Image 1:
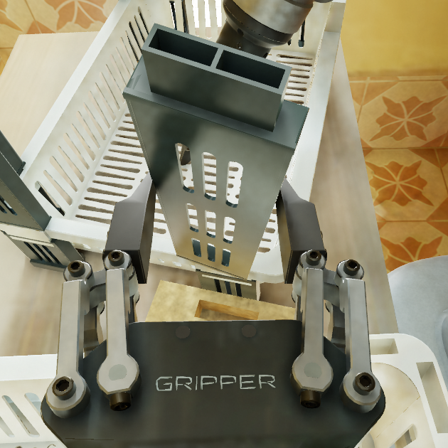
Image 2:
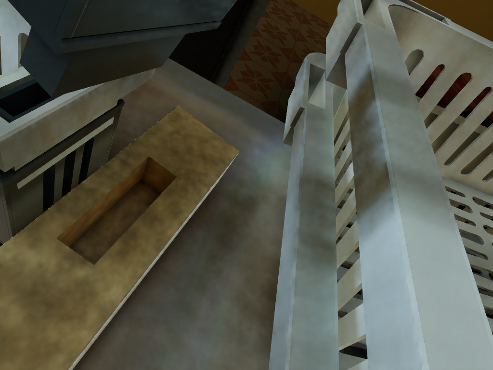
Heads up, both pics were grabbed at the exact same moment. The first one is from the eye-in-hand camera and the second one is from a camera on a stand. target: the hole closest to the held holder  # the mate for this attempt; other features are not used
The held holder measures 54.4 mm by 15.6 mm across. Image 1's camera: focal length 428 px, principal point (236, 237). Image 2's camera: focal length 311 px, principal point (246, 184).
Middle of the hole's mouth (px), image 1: (226, 314)
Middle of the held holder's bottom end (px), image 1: (214, 264)
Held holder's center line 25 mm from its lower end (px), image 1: (215, 256)
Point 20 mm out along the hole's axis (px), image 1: (224, 305)
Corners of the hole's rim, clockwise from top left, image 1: (199, 299), (259, 312), (254, 330), (194, 316)
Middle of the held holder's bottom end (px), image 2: (105, 64)
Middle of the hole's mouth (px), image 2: (125, 203)
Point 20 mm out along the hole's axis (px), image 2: (132, 179)
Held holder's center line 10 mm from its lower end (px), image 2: (121, 35)
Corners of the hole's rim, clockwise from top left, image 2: (56, 238), (149, 156), (176, 176), (94, 265)
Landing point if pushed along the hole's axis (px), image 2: (88, 197)
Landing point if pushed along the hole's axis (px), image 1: (222, 300)
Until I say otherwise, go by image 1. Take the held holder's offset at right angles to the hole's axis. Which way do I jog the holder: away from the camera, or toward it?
toward
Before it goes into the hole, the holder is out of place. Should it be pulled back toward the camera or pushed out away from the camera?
Pulled back
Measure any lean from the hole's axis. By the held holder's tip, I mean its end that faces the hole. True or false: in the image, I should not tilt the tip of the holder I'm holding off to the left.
True
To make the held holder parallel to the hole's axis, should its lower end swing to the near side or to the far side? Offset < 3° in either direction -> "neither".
Near side
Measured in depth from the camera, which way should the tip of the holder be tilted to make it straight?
Toward the camera
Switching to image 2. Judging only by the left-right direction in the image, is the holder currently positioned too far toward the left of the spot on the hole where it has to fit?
Yes
